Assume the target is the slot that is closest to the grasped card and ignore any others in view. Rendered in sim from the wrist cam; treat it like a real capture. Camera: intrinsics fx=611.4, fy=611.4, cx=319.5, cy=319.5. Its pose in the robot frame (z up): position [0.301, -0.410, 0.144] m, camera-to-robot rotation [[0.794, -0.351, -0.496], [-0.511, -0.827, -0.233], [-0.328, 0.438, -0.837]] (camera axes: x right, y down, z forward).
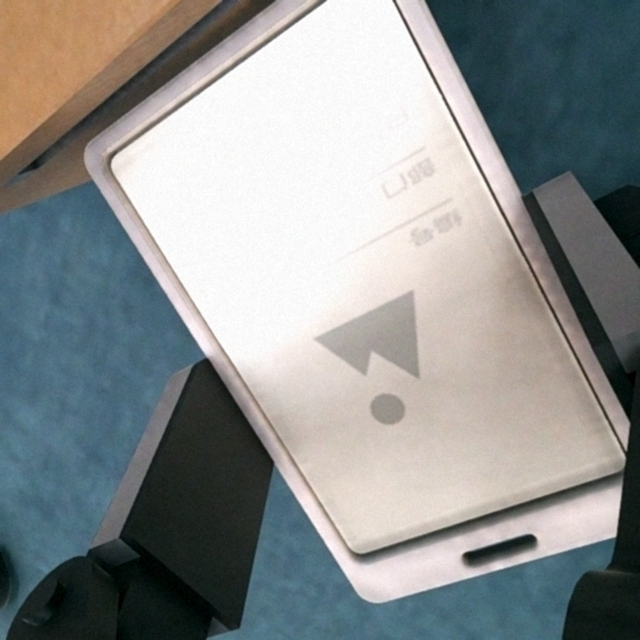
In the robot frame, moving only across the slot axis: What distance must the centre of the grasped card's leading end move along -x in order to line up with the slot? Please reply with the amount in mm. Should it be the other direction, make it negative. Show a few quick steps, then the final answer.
Move right ≈ -11.6 mm, along [0.87, 0.00, -0.49]
Move to the far side ≈ 0.5 mm, along [-0.49, 0.00, -0.87]
x: -11.6 × 0.87 + 0.5 × -0.49 = -10.3 mm
Final answer: +10.3

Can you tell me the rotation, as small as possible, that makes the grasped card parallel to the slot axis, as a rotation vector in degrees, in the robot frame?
[3, 0, -1]

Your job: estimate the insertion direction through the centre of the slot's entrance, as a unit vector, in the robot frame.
[0.00, 1.00, 0.00]

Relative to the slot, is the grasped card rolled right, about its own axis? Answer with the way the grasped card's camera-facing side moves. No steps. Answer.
yes

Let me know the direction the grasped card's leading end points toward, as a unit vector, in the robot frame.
[-0.01, 1.00, -0.06]

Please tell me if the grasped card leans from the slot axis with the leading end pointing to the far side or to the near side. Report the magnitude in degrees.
3° to the far side

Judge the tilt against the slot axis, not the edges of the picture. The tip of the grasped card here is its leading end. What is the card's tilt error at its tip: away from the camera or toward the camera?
The tip is off by 3° away from the camera.

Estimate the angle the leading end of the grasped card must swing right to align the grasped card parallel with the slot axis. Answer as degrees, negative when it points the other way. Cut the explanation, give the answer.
-1
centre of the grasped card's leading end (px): (215, 50)
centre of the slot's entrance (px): (138, 79)
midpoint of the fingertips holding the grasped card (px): (380, 339)
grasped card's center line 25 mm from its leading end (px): (304, 204)
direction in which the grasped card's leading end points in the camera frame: [-0.50, -0.85, -0.18]
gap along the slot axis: 2.3 mm
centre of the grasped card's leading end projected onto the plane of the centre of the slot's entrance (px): (206, 35)
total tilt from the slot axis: 4°
